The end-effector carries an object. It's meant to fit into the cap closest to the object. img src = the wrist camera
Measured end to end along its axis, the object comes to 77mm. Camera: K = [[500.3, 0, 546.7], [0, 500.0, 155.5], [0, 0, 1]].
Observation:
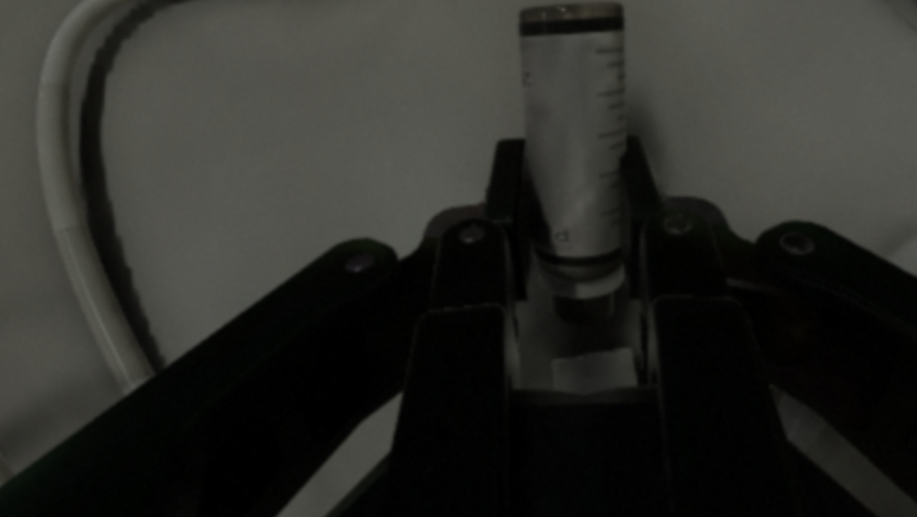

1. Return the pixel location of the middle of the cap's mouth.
[590, 355]
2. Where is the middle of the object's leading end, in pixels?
[582, 307]
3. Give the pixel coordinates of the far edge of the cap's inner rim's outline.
[590, 353]
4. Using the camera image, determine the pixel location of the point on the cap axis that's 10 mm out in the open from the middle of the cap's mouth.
[584, 317]
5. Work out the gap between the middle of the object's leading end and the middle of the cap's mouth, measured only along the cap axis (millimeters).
12.1
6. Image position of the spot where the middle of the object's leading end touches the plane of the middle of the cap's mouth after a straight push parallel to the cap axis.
[590, 356]
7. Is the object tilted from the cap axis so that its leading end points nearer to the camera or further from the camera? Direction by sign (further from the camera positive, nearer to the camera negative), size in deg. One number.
+34.1
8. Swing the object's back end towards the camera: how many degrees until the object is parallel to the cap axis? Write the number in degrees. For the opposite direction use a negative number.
-34.1
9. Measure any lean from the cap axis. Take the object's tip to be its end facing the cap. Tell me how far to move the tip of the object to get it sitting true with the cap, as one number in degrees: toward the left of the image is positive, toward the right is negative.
-6.6°
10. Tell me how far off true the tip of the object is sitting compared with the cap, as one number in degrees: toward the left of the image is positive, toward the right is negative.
6.6°
